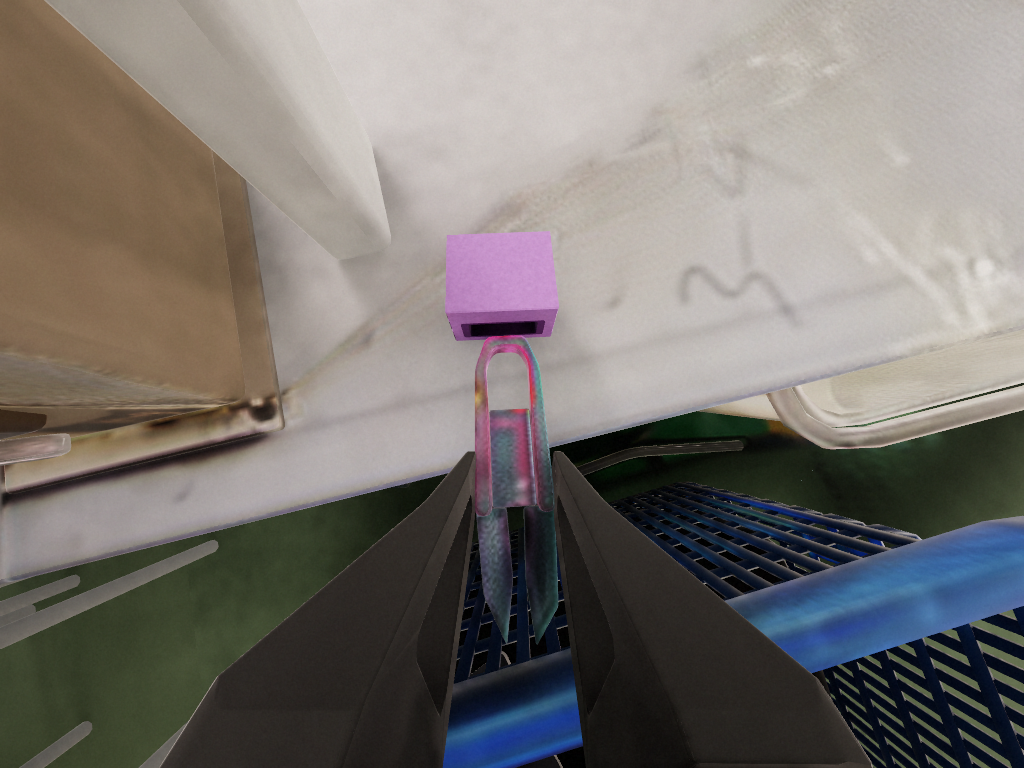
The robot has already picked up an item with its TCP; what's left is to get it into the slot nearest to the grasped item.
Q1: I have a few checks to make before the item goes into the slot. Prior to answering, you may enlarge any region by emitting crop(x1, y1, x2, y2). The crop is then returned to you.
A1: crop(360, 260, 670, 570)
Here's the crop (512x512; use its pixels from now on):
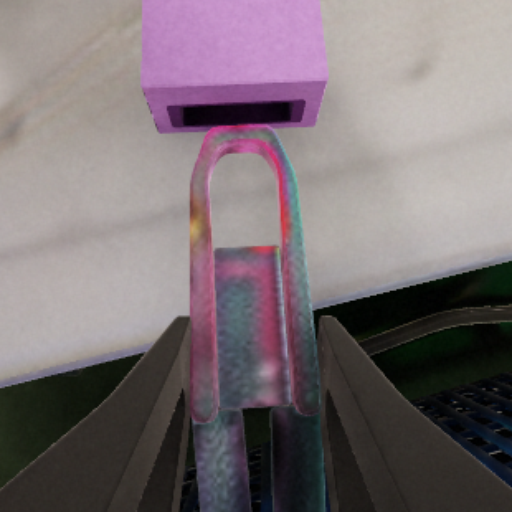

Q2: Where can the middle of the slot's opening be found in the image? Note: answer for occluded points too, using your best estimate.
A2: [236, 114]

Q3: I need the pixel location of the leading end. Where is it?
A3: [240, 130]

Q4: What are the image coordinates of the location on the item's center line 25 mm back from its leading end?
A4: [245, 223]

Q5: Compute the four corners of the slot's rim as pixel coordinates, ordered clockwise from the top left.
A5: [178, 107], [294, 102], [290, 121], [183, 125]

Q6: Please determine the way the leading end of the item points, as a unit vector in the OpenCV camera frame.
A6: [-0.06, -0.94, 0.32]

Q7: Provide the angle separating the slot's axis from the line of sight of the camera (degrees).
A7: 61 deg

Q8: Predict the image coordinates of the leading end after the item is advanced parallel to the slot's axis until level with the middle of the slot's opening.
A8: [239, 117]

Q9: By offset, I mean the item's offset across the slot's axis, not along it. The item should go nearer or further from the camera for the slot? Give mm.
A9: Nearer, 1.7 mm.

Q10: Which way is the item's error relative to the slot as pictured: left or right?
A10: Right

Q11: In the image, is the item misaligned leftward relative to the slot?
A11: No

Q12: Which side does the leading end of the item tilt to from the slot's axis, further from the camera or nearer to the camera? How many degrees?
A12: 0 deg

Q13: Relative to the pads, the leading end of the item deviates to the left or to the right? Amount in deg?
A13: left, 4 deg

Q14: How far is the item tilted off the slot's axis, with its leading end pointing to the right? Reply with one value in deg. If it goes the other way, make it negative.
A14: 0

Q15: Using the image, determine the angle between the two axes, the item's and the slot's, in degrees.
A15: 0 deg
